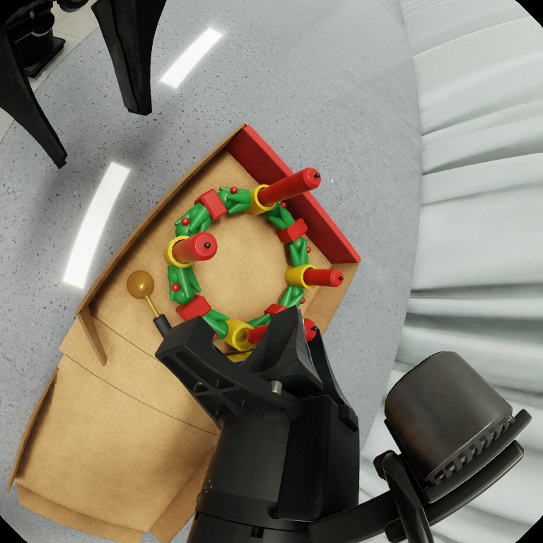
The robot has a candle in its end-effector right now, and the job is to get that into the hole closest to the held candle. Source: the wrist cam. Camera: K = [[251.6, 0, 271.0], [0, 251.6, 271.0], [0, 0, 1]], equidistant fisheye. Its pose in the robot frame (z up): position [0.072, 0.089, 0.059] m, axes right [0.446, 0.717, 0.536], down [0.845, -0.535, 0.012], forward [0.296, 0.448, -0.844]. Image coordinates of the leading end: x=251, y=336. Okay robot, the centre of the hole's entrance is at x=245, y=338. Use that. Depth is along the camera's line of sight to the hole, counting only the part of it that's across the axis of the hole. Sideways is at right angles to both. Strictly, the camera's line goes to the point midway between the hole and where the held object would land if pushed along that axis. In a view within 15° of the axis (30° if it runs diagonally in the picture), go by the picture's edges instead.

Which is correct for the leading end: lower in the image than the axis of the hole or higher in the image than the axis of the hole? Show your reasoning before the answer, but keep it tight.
Leading end at x=251, y=336, hole at x=245, y=338
Gap along the axis ≈ 5.3 mm
Pushed straight in, it lands at x=248, y=335
Its miss has a component of 4.1 px toward the top of the picture
Scale that way ≈ 1.16 px/mm
Offset = 4.1 / 1.16 = 3.5 mm
So: Higher
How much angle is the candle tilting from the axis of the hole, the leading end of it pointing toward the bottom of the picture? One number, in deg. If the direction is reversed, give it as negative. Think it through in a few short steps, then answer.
Leading end at x=251, y=336
50 mm back along its center line: x=298, y=330
If it were straight, that would be at x=286, y=353
The difference has a component of 26.1 px toward the top of the picture
At about 1.45 px/mm, that's 26.1 / 1.45 = 18.0 mm
Its back end leans asin(18.0 / 50) = 21° that way, so its leading end points toward the bottom of the picture
So: 21
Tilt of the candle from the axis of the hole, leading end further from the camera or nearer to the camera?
Nearer
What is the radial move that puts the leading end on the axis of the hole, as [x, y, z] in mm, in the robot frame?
[0.0, -3.9, 0.0]
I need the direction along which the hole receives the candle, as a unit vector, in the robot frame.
[0.00, 0.00, -1.00]
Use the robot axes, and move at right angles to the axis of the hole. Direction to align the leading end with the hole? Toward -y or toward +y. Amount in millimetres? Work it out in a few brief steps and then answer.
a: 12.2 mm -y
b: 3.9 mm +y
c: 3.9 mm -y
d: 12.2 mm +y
Move toward the bottom of the picture ≈ 3.5 mm, along [0.44, -0.90, 0.00]
Move further from the camera ≈ -1.7 mm, along [0.90, 0.44, 0.00]
y: 3.5 × -0.9 + -1.7 × 0.44 = -3.9 mm
So: c
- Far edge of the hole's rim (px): x=253, y=342
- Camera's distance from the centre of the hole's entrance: 21.6 cm
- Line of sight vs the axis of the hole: 30°
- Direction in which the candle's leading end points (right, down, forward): [-0.72, 0.26, 0.65]
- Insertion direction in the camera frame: [-0.54, -0.01, 0.84]
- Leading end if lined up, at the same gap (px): x=247, y=339
